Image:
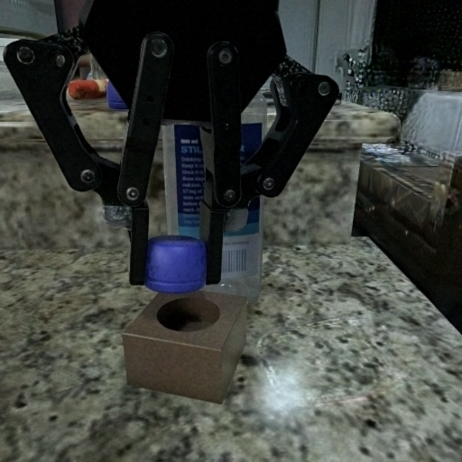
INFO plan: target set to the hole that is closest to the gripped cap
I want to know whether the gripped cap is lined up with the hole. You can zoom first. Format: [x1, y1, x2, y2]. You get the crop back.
[90, 220, 250, 380]
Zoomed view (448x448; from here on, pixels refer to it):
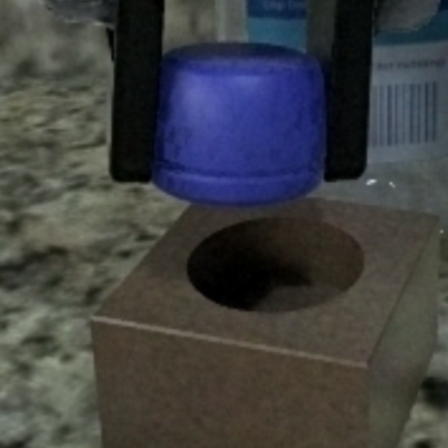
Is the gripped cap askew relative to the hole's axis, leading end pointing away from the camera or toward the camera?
Toward
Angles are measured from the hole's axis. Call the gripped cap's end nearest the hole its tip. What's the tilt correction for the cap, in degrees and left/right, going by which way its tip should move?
4.9° right
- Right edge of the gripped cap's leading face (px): x=321, y=185
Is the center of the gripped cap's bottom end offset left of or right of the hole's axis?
Left
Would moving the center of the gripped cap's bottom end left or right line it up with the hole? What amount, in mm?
7 mm right
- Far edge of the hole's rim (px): x=273, y=216
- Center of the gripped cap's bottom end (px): x=235, y=183
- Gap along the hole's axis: 18 mm
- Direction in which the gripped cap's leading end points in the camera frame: [-0.07, 0.98, 0.19]
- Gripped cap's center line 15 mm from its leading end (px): x=239, y=99
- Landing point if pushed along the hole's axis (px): x=240, y=274
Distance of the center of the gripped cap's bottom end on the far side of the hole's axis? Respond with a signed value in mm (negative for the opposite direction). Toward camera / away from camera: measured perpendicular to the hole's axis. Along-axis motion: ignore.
-3
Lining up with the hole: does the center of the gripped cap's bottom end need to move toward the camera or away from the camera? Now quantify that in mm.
3 mm away
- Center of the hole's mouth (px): x=276, y=261
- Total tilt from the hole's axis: 11.0°
